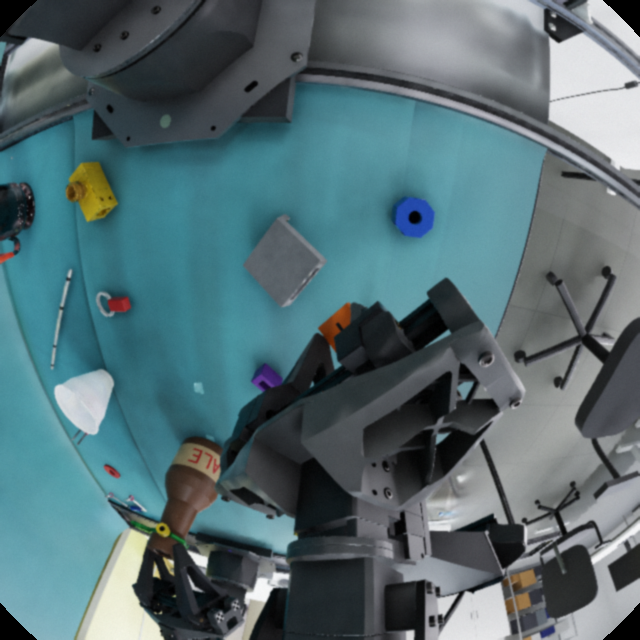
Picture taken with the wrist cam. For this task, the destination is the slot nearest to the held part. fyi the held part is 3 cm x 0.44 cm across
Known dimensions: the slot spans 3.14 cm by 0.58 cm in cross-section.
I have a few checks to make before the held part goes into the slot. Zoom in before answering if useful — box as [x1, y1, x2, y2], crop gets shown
[230, 240, 340, 350]
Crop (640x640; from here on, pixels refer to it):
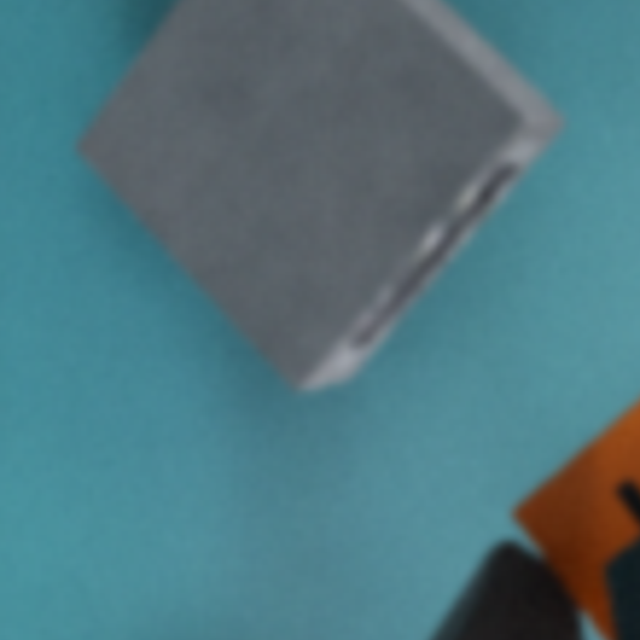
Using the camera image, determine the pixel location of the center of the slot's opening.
(432, 258)
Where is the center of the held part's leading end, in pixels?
(598, 438)
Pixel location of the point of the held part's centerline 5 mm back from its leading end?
(623, 471)
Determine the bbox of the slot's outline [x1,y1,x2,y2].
[346, 164, 521, 350]
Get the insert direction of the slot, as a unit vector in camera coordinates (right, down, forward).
[-0.68, -0.72, 0.16]
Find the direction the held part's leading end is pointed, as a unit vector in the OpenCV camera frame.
[-0.59, -0.79, 0.14]
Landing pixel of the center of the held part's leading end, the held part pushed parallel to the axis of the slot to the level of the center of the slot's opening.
(429, 262)
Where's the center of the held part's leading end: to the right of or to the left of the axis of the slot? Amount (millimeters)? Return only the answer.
left, 0.6 mm
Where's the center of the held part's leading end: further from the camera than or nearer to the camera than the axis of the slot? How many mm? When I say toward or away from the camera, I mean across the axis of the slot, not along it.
Can't tell exactly from this view: probably between 8.0 mm nearer and 4.0 mm further. I'd look again from closer, or from another side.
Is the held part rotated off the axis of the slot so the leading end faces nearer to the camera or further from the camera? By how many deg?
0 deg
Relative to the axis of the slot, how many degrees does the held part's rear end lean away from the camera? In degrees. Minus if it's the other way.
0
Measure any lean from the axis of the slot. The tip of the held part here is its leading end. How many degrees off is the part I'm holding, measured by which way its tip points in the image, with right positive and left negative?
7°
